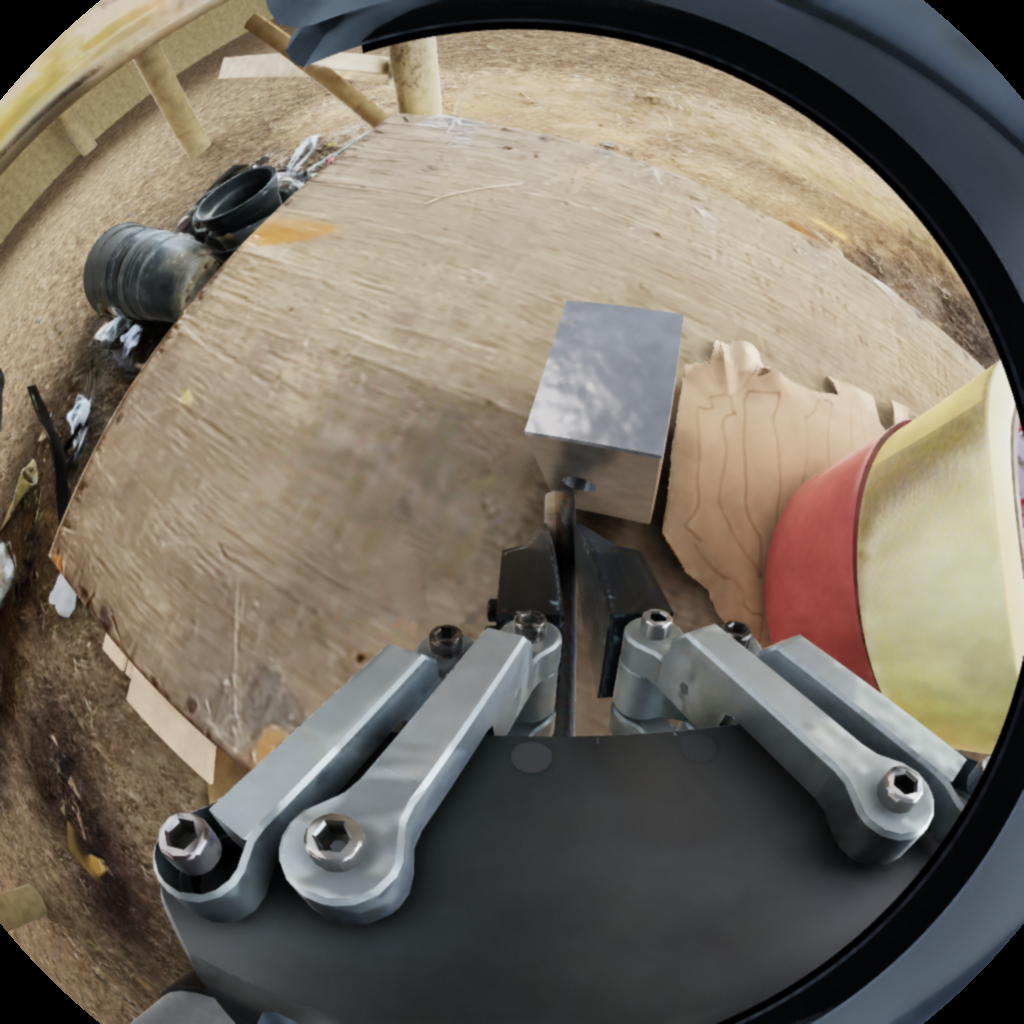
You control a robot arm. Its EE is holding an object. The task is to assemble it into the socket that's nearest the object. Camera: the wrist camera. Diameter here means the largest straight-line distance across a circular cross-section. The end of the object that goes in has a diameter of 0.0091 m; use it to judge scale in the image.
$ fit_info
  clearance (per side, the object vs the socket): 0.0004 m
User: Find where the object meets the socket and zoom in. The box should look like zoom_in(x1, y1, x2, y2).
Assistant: zoom_in(510, 460, 650, 600)
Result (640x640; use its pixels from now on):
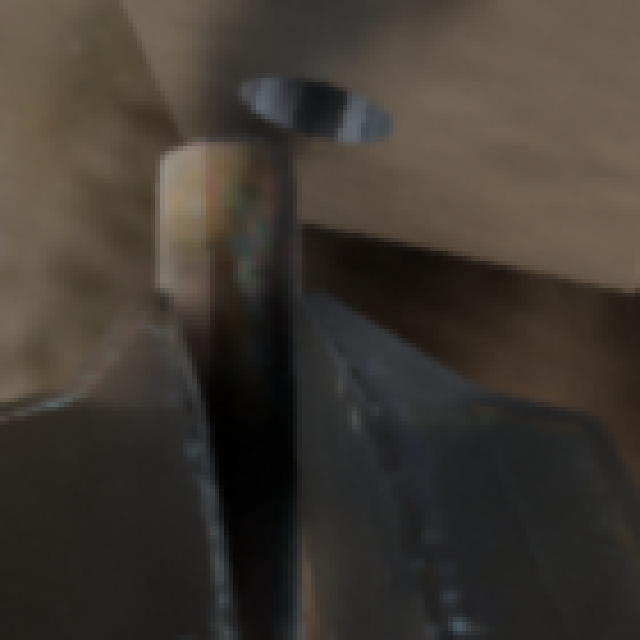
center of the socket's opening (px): (317, 110)
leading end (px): (227, 146)
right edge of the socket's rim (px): (394, 132)
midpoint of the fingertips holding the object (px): (223, 321)
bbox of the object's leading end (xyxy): [160, 125, 294, 166]
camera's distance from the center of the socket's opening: 12.9 cm
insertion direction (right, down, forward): [0.28, -0.93, 0.24]
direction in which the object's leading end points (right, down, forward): [0.02, -0.97, 0.26]
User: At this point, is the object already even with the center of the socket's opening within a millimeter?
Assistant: yes
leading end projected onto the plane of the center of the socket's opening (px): (231, 134)
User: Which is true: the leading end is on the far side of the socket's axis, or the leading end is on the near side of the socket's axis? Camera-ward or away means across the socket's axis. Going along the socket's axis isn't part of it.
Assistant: far side
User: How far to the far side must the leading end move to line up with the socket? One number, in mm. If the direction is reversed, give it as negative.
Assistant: -9
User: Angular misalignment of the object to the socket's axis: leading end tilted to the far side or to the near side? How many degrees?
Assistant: 0°
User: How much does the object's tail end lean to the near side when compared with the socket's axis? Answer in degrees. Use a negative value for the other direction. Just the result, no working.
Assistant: 0
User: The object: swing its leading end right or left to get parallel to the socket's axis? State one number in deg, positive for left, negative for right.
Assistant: -15
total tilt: 15°
